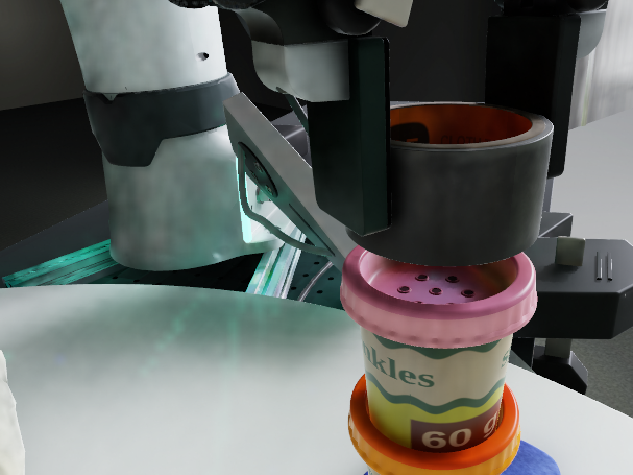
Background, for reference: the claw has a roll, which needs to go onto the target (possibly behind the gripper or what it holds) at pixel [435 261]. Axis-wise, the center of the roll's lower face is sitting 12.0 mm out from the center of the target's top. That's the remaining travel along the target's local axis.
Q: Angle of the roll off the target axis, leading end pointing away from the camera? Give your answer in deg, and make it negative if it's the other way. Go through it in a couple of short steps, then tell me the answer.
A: If it were straight, the roll would be seen about 67° from end-on
It's seen about 66° from end-on
Its rear end leans 67 - 66 = 1° towards the camera, so its leading end points away from the camera
=> +1

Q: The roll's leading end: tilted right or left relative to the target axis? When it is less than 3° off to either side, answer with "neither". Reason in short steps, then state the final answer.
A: Leading end at (439, 224)
20 mm back along its center line: (442, 144)
If it were straight, that would be at (440, 144)
The difference has a component of 2.1 px right
At about 4.39 px/mm, that's 2.1 / 4.39 = 0.5 mm
Its rear end leans asin(0.5 / 20) = 1° that way, so its leading end points left
=> neither

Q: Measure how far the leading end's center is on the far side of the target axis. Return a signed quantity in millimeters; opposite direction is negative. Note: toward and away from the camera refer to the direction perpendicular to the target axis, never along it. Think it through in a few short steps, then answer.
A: Leading end at (439, 224), target at (435, 261)
Gap along the axis ≈ 12.0 mm
Pushed straight on, it lands at (438, 267)
Its miss has a component of 6.3 px towards the camera
Scale that way ≈ 1.77 px/mm
Offset = 6.3 / 1.77 = 3.6 mm
=> -3.6
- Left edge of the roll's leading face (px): (345, 221)
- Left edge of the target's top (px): (341, 259)
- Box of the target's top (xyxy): [342, 224, 534, 311]
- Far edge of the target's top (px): (436, 223)
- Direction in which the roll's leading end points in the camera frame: [0.04, 0.90, 0.44]
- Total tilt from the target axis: 2°
